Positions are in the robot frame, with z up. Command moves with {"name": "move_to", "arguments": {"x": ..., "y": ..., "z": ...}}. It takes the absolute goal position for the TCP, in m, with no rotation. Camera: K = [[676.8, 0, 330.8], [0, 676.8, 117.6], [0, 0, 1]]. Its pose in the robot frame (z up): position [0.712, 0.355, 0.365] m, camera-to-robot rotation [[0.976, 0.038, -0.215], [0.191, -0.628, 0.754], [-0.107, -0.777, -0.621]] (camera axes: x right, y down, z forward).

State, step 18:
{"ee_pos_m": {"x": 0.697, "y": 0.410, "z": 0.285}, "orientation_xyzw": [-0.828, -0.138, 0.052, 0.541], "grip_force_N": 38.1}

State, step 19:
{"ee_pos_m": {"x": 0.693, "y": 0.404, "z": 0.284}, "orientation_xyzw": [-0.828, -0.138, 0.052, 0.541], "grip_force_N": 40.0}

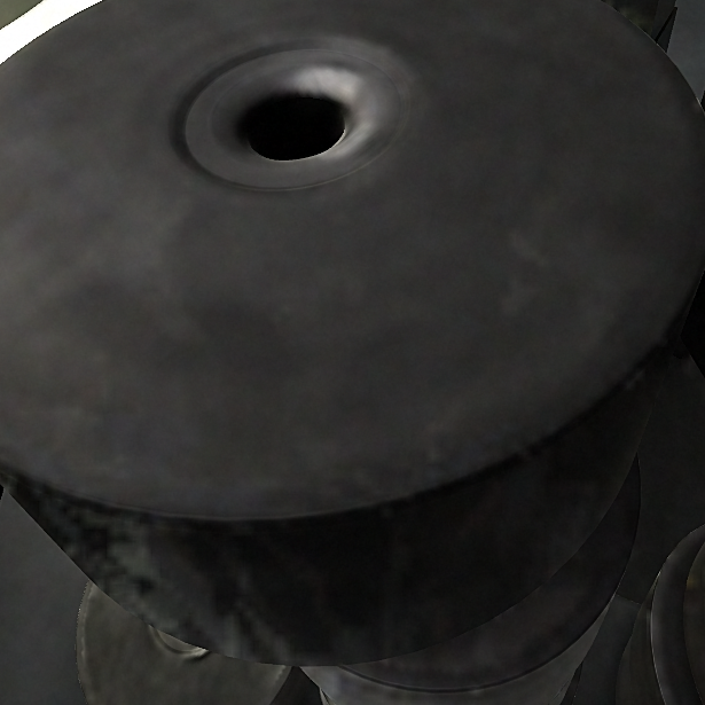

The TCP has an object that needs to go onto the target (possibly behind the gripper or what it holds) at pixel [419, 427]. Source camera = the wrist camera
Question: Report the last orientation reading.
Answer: [-0.828, -0.138, 0.052, 0.541]

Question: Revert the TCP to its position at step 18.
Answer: {"name": "move_to", "arguments": {"x": 0.697, "y": 0.410, "z": 0.285}}
